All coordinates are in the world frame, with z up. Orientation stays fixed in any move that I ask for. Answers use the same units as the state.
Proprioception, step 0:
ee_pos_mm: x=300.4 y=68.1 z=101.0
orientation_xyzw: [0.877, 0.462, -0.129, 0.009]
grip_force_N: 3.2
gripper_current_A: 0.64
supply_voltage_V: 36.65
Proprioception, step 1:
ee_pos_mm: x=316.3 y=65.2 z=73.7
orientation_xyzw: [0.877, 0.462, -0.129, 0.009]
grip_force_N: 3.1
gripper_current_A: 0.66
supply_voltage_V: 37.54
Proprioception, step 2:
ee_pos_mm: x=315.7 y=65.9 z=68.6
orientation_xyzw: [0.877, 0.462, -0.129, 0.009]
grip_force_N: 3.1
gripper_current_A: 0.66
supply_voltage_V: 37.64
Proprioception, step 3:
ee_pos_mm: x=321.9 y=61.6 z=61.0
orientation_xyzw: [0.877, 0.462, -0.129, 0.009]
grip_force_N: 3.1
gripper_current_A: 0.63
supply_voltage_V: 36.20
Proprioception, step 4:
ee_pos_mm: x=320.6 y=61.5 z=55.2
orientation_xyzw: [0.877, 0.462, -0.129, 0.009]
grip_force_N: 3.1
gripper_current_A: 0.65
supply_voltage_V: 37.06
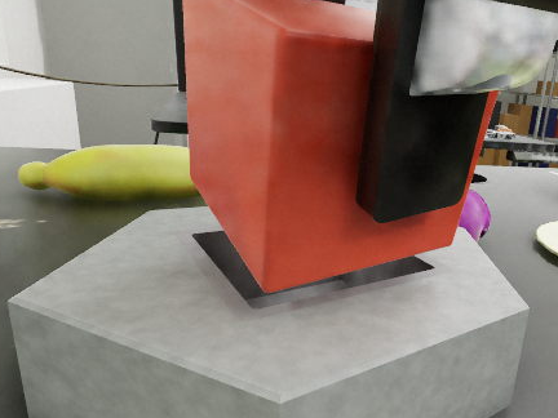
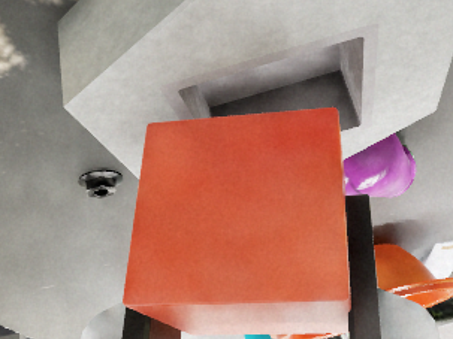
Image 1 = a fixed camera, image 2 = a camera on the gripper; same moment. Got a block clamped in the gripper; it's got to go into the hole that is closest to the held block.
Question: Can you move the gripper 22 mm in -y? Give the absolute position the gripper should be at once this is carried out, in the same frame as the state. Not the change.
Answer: x=320.6 y=39.5 z=55.2
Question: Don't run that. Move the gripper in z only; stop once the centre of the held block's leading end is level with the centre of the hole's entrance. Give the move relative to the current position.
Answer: x=0.0 y=0.0 z=-13.8
